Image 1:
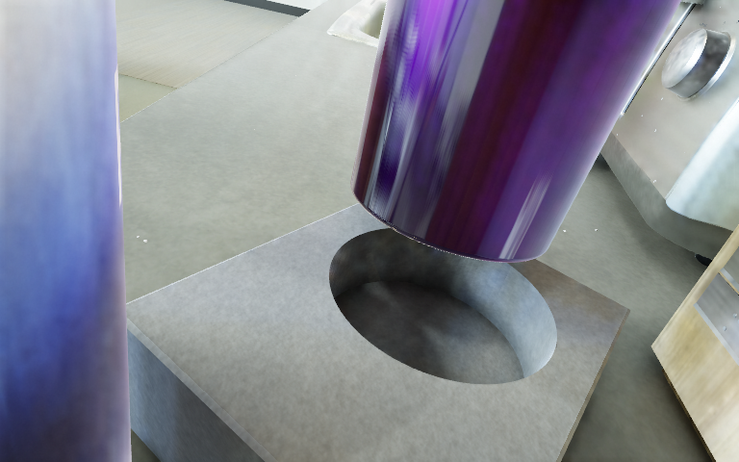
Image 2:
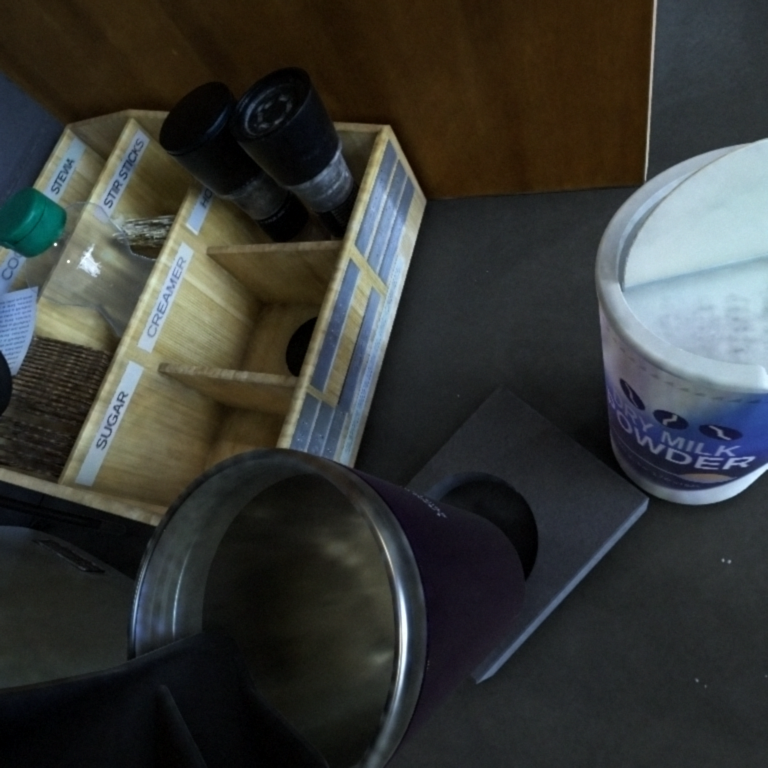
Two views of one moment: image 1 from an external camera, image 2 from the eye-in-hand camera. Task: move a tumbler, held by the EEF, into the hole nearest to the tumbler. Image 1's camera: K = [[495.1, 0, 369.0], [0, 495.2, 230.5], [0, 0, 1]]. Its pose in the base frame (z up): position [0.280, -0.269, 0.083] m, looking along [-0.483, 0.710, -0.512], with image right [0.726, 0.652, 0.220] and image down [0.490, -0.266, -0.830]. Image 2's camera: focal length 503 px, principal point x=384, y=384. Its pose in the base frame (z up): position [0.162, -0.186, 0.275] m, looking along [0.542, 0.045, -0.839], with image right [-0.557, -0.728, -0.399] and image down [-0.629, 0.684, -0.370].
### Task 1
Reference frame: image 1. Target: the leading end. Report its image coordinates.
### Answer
x=447, y=211
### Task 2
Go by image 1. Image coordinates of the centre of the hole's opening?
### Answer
x=443, y=291
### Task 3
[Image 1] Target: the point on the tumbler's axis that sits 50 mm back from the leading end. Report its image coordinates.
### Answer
x=502, y=57
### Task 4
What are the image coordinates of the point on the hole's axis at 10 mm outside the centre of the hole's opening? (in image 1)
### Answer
x=452, y=265
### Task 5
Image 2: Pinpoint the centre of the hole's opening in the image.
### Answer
x=470, y=536
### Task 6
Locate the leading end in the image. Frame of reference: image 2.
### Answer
x=458, y=579
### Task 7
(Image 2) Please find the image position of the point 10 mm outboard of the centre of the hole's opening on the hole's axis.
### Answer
x=466, y=533
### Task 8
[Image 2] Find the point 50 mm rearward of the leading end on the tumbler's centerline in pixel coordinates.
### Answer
x=420, y=587
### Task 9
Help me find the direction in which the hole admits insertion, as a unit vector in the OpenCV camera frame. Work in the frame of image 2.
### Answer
[0.40, 0.37, 0.84]
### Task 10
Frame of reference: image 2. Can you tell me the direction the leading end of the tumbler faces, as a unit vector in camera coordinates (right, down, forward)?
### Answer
[0.44, 0.27, 0.85]
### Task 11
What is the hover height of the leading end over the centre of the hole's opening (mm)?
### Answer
15.7 mm
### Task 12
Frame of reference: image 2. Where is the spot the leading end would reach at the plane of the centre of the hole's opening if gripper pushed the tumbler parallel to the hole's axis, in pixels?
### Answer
x=466, y=580
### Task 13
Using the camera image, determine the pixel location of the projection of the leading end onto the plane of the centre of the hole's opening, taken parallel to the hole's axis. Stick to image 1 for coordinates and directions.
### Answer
x=434, y=249
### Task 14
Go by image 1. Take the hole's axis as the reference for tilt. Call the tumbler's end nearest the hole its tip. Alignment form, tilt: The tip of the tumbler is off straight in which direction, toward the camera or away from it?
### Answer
The tip is off straight by 6° toward the camera.
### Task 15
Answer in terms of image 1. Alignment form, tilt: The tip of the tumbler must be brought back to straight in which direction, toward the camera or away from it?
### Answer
The tip must be brought back 6° away from the camera.
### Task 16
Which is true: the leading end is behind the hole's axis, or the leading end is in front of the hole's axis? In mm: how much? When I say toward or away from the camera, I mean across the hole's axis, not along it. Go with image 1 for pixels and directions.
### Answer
Behind, 21.8 mm
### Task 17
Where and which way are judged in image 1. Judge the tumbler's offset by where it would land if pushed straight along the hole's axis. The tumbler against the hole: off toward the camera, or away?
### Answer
away
